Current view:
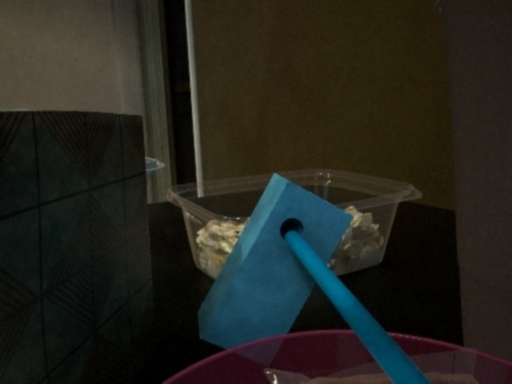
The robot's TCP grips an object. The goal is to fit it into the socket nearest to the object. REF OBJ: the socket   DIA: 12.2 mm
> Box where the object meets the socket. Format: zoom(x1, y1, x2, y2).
zoom(250, 190, 350, 290)
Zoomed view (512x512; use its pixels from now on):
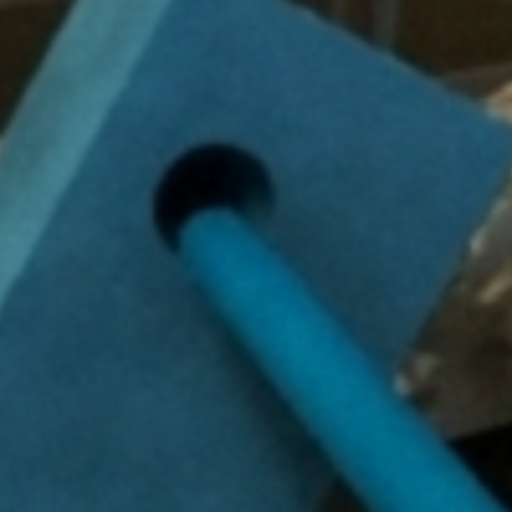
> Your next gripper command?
Tilt the object's rear end 3° toward the top of the picture, pivoting on its leading end. Shift the object 3.0 mm toward the top of the picture. Then push it straight in.
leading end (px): (212, 240)
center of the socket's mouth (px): (214, 204)
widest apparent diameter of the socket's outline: 126 px
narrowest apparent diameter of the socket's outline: 117 px
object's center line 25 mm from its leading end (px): (290, 335)
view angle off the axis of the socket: 22°
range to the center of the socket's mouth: 20.5 cm
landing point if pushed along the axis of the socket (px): (207, 235)
